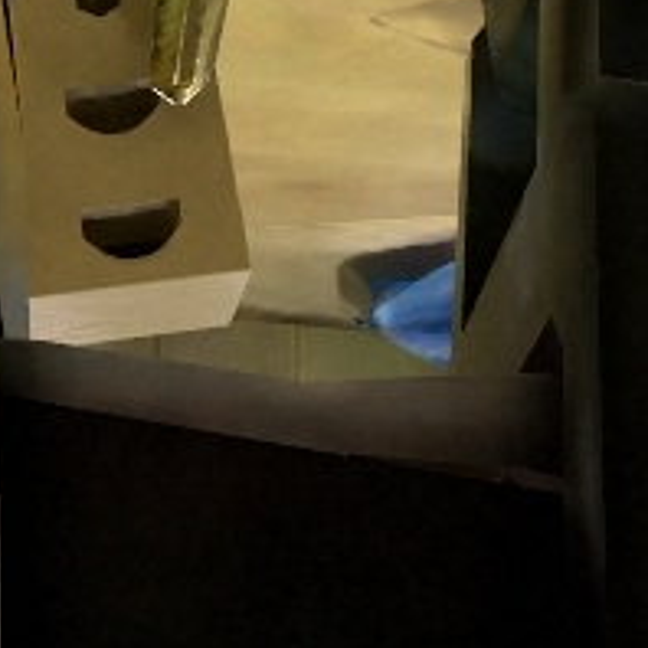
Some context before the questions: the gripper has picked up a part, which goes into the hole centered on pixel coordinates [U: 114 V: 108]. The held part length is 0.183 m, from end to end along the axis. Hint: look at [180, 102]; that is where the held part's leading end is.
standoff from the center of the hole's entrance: 1.4 mm
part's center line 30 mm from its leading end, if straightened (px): [190, 27]
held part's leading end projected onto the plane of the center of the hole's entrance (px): [180, 105]
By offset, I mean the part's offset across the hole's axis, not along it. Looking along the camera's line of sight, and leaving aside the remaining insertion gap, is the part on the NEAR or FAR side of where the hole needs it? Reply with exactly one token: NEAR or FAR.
FAR
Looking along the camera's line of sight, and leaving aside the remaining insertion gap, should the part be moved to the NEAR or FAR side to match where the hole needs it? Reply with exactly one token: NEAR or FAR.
NEAR
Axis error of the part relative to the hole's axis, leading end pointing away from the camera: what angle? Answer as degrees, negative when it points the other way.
0
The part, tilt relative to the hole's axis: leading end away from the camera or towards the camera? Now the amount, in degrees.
0°
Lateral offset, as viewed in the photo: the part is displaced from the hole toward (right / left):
Right
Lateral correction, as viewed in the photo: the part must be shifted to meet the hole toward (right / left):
Left
